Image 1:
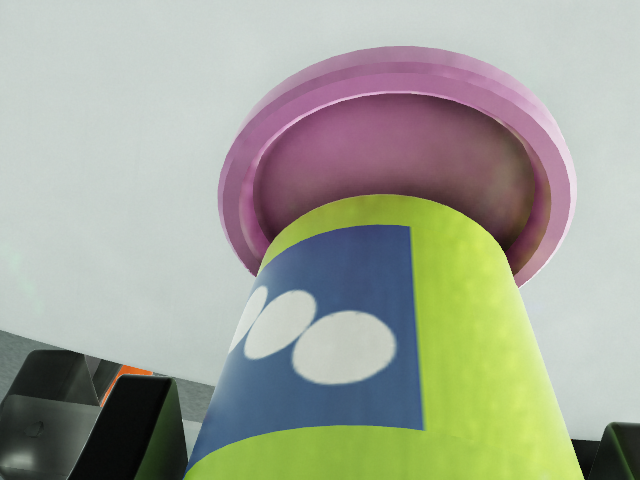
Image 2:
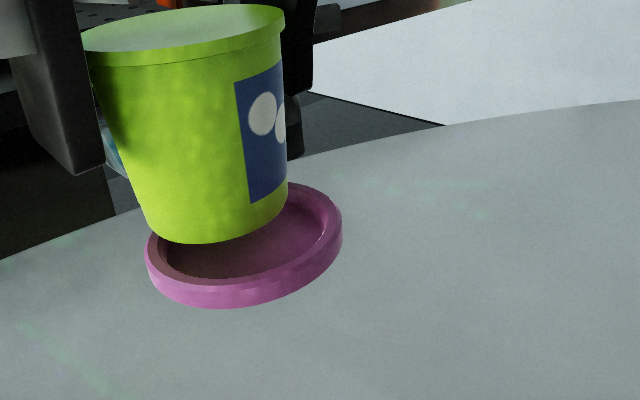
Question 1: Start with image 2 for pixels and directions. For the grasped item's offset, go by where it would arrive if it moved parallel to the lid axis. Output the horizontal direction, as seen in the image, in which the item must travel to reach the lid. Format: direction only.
right
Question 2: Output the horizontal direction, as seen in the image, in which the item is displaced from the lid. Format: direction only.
left
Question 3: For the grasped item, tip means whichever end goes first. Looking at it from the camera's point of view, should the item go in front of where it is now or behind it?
front
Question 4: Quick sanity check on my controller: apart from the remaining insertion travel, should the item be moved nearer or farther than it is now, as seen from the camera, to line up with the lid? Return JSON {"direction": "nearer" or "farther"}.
{"direction": "nearer"}
